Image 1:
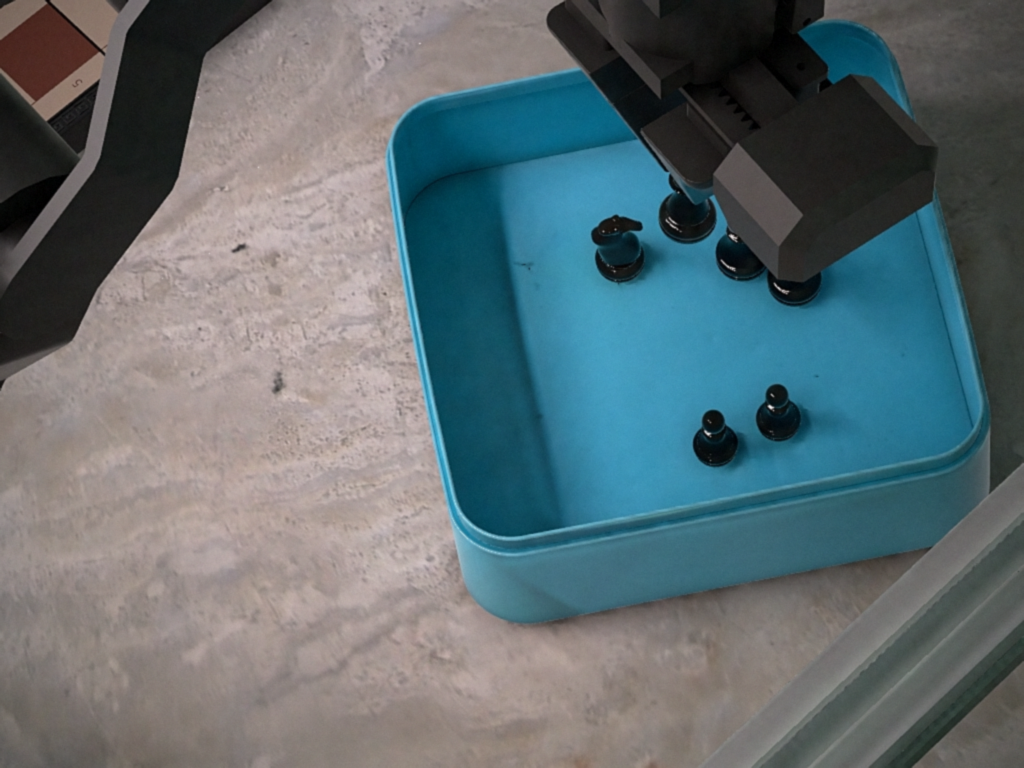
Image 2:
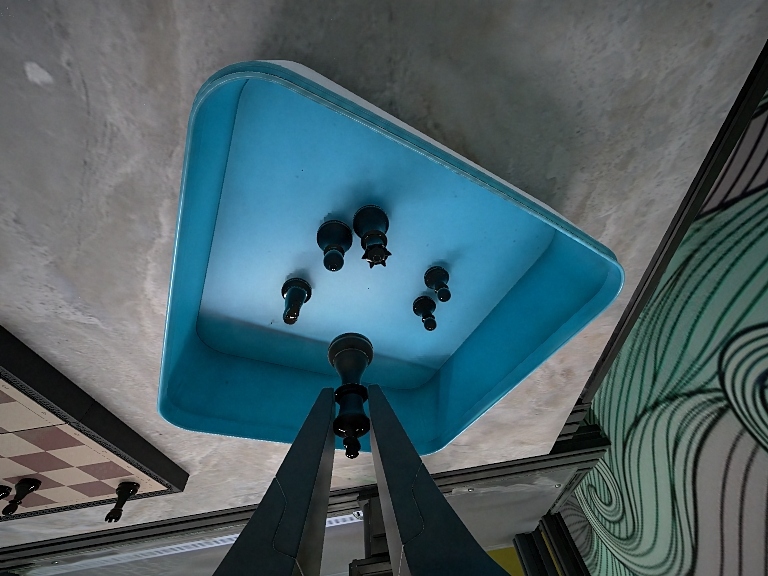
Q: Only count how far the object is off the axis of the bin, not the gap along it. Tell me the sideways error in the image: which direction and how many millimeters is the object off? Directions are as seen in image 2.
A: Left, 12 mm
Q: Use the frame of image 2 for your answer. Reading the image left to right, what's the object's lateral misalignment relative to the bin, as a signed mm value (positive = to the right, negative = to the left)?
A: -12 mm
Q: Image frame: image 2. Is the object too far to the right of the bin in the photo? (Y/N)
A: N
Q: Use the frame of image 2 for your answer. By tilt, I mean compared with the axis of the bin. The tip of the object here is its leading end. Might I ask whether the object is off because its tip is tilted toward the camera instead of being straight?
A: No
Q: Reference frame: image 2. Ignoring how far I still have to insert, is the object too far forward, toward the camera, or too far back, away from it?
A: It's too far forward.
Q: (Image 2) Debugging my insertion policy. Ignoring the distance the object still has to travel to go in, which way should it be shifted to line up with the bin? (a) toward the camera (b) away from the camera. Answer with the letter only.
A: b
